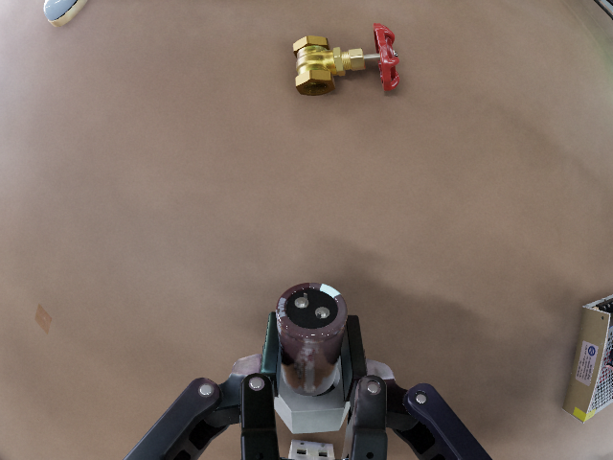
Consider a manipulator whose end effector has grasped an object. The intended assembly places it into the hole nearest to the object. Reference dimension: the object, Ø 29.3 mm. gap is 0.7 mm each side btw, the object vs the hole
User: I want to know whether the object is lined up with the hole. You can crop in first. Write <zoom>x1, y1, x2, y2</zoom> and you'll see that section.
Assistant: <zoom>180, 220, 410, 450</zoom>
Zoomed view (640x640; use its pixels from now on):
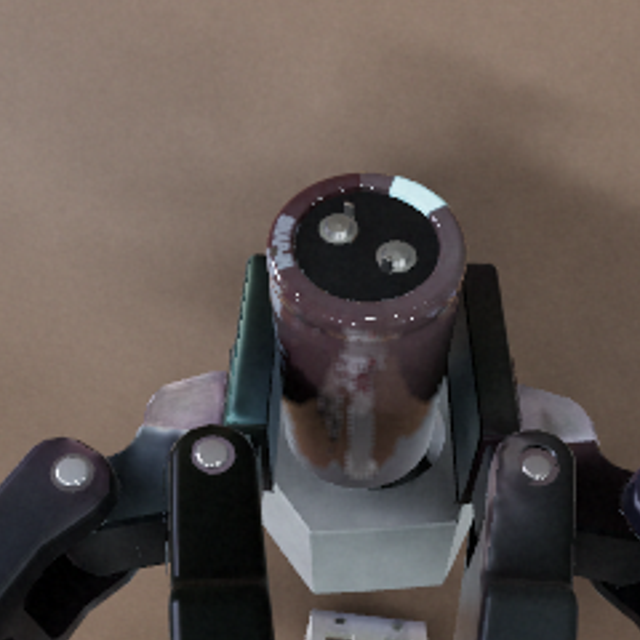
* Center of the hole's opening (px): [372, 429]
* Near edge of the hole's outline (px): [370, 489]

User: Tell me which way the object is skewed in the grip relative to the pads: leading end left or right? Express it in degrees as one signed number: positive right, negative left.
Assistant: 2
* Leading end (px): [358, 425]
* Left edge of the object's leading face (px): [285, 421]
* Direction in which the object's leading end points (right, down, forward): [-0.01, 0.81, 0.59]

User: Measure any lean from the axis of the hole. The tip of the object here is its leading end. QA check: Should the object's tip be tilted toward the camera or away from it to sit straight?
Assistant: The tip should be tilted 8° toward the camera.
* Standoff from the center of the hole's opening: 9.7 mm

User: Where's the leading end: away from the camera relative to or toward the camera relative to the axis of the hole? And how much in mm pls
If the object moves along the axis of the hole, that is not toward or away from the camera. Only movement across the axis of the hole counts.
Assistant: 5.7 mm toward
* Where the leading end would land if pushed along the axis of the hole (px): [358, 450]
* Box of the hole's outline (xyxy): [300, 375, 444, 489]

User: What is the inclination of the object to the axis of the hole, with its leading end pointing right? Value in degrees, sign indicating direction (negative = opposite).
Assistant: -1
